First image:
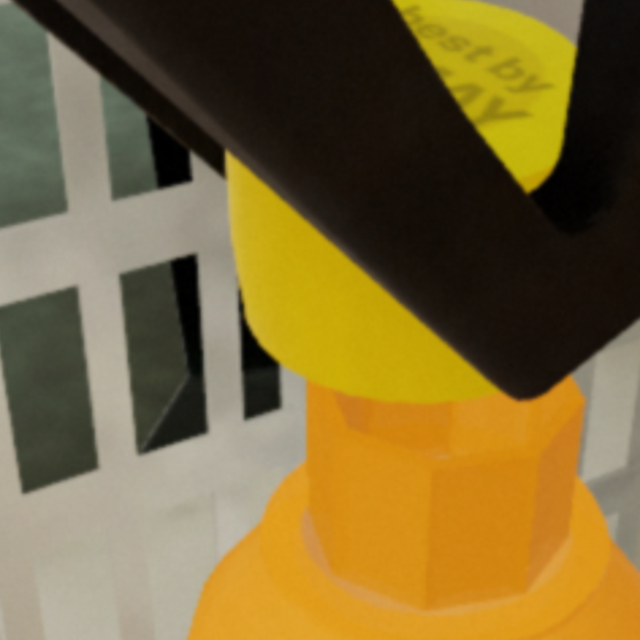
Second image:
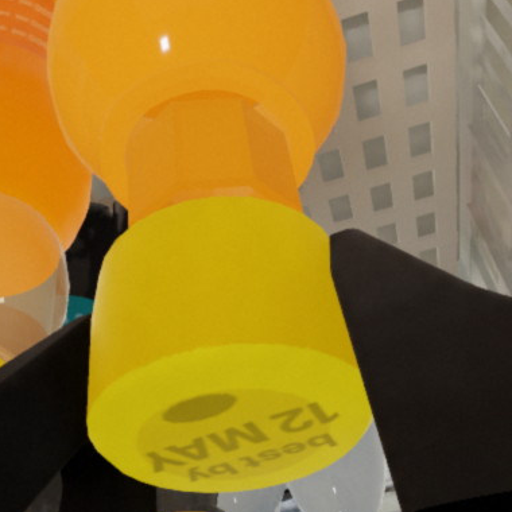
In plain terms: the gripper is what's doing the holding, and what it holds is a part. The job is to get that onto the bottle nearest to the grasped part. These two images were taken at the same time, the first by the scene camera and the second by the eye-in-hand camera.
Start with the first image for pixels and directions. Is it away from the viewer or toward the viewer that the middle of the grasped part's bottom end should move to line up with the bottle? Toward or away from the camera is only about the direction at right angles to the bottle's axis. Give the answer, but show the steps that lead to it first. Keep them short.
The first image: leading end at (421, 295), bottle at (446, 384)
The second image: leading end at (220, 286), bottle at (216, 241)
Let g be the gap along the axis, d the offset away from the first image's camera, and s the offset to the right in the first image
s ≈ -2.4 mm
In the first image it looks 6.8 mm out along the axis: 0.82 g + 0.58 d + 0.01 s = 6.8
In the second image it looks -0.1 mm across the axis (right is positive): 0.93 d - 0.37 s = -0.1
Solving: g = 9.1 mm, d = -1.1 mm
=> away

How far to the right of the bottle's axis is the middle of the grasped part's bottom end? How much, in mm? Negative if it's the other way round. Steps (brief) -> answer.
Leading end at (421, 295), bottle at (446, 384)
Gap along the axis ≈ 9.1 mm
Pushed straight on, it lands at (417, 390)
Its miss has a component of 28.8 px to the left
Scale that way ≈ 12.12 px/mm
Offset = 28.8 / 12.12 = 2.4 mm
=> -2.4

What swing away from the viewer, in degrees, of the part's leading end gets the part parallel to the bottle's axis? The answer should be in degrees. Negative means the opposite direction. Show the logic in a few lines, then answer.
If it were straight, the part would be seen about 58° from end-on
It's seen about 56° from end-on
Its tail end leans 58 - 56 = 2° toward the viewer, so its leading end points away from the viewer
=> -2

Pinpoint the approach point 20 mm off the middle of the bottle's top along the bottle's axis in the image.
(458, 166)

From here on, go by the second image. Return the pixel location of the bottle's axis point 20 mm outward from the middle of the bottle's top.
(232, 381)

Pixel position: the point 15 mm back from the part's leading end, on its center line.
(231, 402)

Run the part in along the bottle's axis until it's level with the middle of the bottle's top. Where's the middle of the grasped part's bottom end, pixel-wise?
(214, 228)
